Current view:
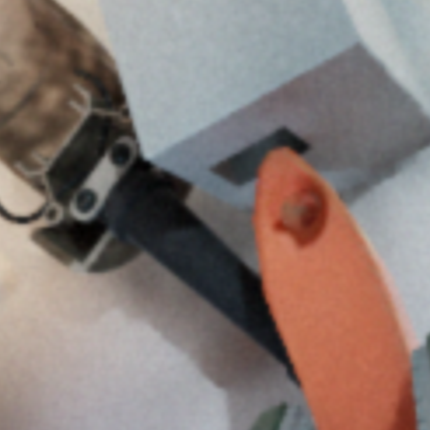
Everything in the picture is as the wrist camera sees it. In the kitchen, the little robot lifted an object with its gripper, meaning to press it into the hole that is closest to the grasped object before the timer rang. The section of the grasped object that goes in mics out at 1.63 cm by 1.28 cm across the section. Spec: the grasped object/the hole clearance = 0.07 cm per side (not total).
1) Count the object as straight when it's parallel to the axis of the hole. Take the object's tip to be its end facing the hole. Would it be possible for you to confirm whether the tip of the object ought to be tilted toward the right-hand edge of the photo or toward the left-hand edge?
It ought to be tilted toward the left-hand edge.
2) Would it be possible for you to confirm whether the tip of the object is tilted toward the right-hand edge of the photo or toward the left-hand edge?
It is tilted toward the right-hand edge.
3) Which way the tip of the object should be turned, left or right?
It should be turned to the left.
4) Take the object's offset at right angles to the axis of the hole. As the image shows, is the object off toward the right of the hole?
Yes
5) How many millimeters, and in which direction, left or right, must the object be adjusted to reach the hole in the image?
4.1 mm, left
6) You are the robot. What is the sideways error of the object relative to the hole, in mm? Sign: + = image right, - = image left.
+4.1 mm
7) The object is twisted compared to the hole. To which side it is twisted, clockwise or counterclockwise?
Clockwise
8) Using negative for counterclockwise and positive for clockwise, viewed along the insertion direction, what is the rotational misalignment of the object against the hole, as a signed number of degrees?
+8°
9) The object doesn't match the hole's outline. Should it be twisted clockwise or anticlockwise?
anticlockwise
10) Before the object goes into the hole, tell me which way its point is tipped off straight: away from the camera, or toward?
Away
